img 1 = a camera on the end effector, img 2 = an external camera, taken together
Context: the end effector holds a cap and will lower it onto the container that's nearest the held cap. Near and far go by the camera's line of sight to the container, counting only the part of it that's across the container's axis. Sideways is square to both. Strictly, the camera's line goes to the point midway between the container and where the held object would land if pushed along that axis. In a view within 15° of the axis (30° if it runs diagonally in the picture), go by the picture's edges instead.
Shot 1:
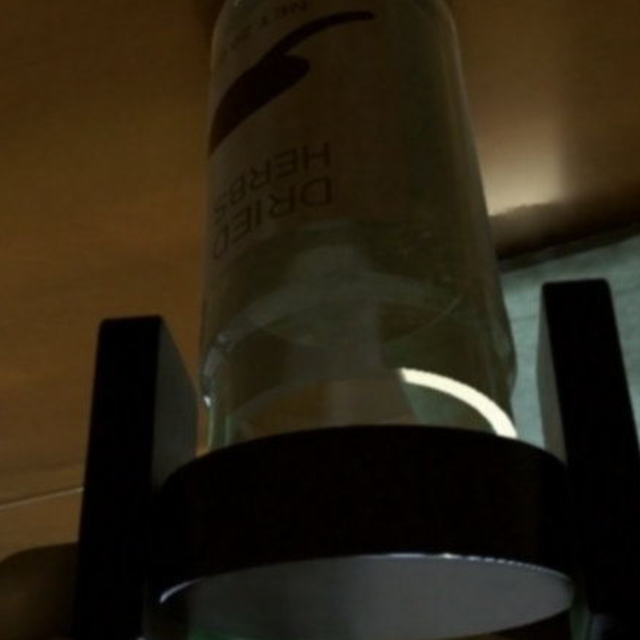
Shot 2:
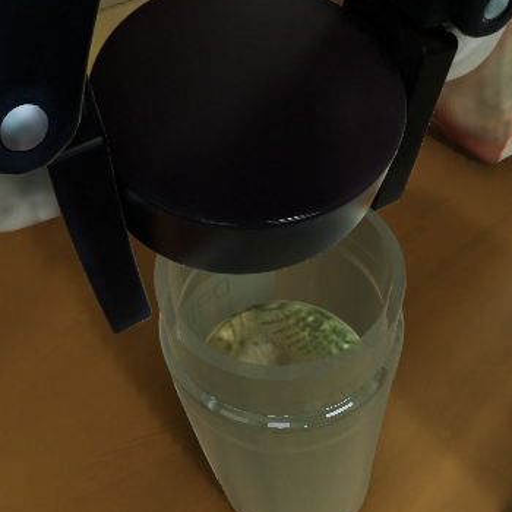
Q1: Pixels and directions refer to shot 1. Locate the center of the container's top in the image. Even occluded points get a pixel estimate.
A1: (362, 463)

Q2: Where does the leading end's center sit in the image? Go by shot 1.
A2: (363, 492)

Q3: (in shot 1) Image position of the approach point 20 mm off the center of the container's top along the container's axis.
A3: (373, 613)

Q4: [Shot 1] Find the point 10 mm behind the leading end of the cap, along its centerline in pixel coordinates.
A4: (368, 586)

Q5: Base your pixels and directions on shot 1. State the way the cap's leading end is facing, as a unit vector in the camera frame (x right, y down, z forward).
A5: [-0.02, -0.88, 0.48]

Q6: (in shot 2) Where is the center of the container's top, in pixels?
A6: (280, 262)

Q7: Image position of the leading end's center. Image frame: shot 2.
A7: (241, 134)

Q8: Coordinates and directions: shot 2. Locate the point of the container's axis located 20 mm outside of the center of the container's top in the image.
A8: (283, 152)

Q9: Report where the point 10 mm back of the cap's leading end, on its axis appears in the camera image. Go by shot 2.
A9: (249, 86)

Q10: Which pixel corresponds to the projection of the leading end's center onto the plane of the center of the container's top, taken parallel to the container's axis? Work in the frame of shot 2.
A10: (242, 202)

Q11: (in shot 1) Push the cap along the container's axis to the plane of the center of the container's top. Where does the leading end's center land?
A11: (356, 395)

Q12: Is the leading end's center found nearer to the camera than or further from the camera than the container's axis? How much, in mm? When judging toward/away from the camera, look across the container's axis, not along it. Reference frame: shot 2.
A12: Further, 13 mm

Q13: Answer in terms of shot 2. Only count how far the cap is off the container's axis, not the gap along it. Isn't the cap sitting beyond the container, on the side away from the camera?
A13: Yes

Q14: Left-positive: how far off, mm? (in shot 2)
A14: 6 mm

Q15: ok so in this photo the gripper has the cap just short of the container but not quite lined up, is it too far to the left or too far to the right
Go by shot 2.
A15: too far to the left

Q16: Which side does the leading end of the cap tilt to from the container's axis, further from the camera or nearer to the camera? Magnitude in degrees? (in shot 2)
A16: Further, 14.6°

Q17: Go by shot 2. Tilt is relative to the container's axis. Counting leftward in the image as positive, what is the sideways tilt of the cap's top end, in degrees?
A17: -5.5°

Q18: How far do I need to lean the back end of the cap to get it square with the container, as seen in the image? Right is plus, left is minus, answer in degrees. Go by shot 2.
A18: -5.5°

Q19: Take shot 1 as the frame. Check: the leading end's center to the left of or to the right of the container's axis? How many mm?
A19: 0 mm

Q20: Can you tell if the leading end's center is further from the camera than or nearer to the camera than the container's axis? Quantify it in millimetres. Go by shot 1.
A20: Nearer, 14 mm

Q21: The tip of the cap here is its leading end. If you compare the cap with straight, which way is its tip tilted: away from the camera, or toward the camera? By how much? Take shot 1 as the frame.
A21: Toward the camera, 15.6 degrees
